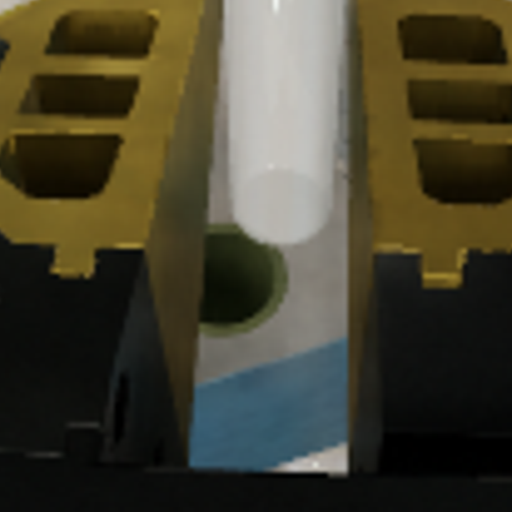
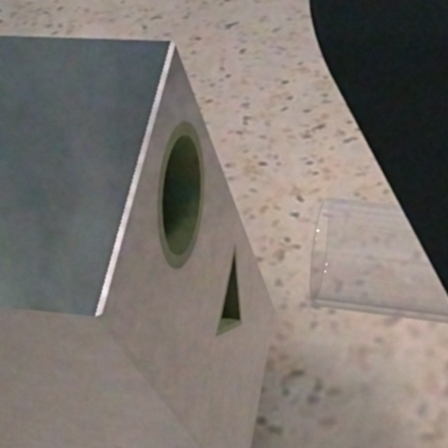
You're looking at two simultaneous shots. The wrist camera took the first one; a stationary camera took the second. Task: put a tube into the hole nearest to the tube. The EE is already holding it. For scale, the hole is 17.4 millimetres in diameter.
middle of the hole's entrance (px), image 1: (221, 278)
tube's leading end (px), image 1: (281, 205)
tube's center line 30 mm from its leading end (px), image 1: (283, 67)
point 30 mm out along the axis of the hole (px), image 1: (214, 172)
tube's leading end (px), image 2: (319, 251)
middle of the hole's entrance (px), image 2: (182, 195)
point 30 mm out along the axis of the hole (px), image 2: (391, 209)
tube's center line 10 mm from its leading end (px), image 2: (395, 260)
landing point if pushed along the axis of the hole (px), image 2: (163, 239)
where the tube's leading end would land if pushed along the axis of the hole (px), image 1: (280, 278)

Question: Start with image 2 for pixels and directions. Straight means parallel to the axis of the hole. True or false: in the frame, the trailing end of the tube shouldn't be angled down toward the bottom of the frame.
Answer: True

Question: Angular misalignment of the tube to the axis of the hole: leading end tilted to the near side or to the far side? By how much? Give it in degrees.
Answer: near side, 2 deg

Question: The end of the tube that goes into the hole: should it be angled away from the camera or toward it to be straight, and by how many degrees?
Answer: Away from the camera, 2°

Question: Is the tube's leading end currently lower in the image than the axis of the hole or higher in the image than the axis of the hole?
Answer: lower

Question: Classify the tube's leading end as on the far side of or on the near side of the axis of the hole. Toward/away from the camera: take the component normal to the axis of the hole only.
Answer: near side

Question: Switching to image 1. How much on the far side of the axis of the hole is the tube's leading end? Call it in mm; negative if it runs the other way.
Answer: -0.4
